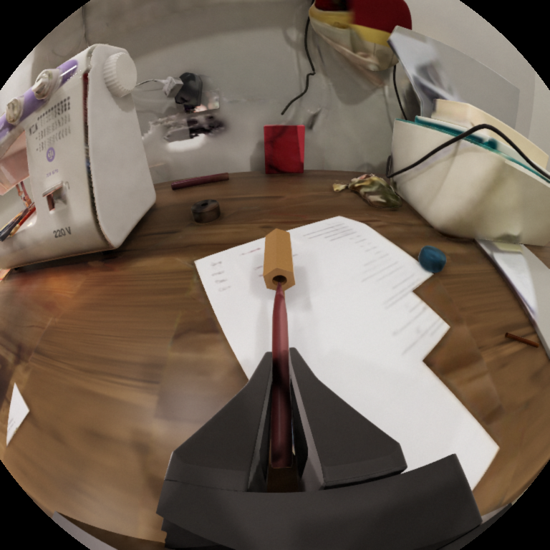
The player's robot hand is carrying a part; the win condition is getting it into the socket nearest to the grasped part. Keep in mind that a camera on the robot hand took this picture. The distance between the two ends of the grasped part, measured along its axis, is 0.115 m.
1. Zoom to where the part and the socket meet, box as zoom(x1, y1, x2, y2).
zoom(240, 230, 340, 330)
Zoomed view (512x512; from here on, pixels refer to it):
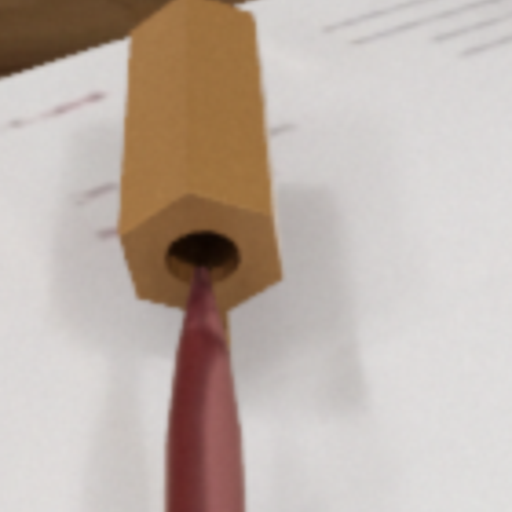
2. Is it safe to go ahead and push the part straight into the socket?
Yes. It's lined up and straight, so slide it straight in.
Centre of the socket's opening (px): x=202, y=258
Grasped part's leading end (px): x=200, y=268
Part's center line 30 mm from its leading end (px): x=204, y=444
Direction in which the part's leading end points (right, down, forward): [0.00, -0.67, 0.74]
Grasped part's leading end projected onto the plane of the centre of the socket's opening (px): x=200, y=257
